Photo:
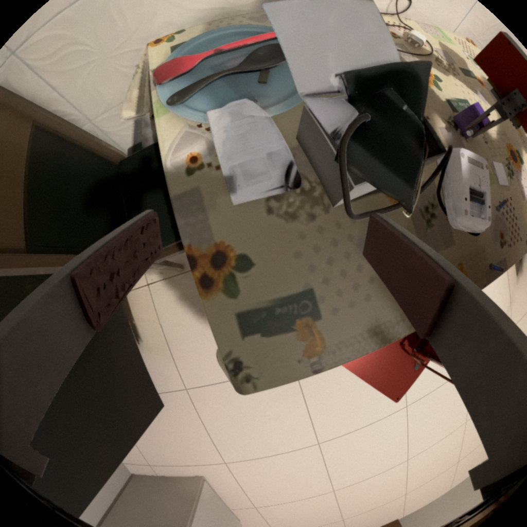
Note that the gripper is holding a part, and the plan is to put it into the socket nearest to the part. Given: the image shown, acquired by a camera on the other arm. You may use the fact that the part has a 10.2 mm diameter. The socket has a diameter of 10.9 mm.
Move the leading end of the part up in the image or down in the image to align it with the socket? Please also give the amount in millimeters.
Unclear from this view: probably between 12.0 mm up and 2.0 mm up. A closer look or another angle would help.
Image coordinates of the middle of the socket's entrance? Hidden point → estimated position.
(478,124)
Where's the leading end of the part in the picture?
(477,126)
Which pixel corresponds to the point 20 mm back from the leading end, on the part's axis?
(473,129)
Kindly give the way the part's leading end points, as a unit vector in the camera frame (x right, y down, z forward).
[0.82, -0.57, -0.02]
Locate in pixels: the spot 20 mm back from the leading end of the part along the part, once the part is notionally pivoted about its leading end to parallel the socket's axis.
(473,129)
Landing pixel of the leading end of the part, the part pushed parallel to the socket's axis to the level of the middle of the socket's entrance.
(477,126)
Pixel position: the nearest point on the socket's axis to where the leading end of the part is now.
(478,125)
